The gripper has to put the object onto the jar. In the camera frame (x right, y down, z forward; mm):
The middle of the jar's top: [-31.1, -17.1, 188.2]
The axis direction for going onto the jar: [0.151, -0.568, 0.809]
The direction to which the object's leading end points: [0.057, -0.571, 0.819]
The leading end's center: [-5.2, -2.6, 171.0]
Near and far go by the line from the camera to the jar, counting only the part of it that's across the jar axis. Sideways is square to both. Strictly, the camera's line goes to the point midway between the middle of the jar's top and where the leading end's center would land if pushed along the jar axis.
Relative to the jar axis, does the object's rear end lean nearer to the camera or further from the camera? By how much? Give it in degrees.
Nearer, 2°
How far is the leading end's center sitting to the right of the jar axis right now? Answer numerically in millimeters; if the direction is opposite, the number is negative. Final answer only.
+27.4
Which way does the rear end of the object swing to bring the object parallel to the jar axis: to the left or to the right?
Left
